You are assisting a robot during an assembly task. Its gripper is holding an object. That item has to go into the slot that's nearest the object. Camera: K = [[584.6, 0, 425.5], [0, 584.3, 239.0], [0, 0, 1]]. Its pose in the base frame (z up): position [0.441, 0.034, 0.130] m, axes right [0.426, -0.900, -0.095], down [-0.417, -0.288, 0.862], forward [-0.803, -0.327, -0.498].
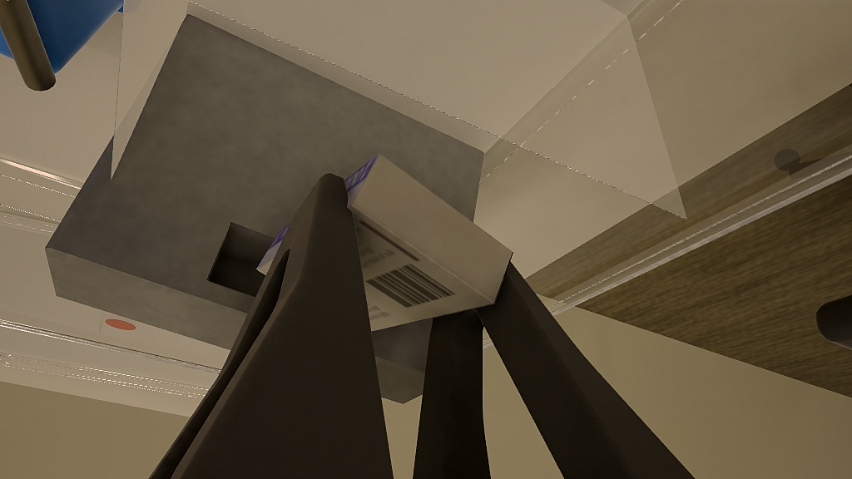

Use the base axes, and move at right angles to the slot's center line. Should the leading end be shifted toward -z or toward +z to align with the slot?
-z
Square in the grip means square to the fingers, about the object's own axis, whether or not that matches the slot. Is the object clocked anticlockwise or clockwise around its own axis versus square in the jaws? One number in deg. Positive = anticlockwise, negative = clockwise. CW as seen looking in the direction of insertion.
-15
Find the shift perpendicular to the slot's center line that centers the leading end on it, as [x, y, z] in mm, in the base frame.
[0.0, 7.0, -1.4]
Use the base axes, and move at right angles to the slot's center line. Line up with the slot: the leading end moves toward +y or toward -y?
+y
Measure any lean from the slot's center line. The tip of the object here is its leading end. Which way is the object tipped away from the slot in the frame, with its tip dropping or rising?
rising
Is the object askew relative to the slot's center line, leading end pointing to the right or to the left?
left
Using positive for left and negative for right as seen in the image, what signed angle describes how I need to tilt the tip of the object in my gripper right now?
-6°
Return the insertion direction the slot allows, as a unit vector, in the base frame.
[-1.00, 0.00, 0.00]
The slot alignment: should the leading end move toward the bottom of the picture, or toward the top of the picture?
up
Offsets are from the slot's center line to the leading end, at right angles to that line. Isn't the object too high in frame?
No
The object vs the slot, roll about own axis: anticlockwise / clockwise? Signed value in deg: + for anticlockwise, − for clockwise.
-9
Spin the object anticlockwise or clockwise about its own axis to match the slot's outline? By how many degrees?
9 degrees anticlockwise
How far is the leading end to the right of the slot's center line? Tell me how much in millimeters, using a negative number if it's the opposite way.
6.8
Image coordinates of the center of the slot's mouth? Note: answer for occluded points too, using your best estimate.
(290, 275)
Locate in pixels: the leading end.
(321, 283)
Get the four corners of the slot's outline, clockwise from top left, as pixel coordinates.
(231, 221), (365, 272), (350, 329), (206, 280)
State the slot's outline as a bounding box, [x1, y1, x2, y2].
[206, 221, 365, 329]
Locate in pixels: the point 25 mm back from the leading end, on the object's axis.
(366, 263)
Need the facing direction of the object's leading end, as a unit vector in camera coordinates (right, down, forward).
[-0.52, 0.23, 0.82]
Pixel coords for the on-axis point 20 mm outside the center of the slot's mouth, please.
(313, 242)
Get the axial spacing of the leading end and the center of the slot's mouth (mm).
3.5
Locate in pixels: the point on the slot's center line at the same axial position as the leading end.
(294, 270)
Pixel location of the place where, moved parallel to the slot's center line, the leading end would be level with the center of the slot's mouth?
(317, 288)
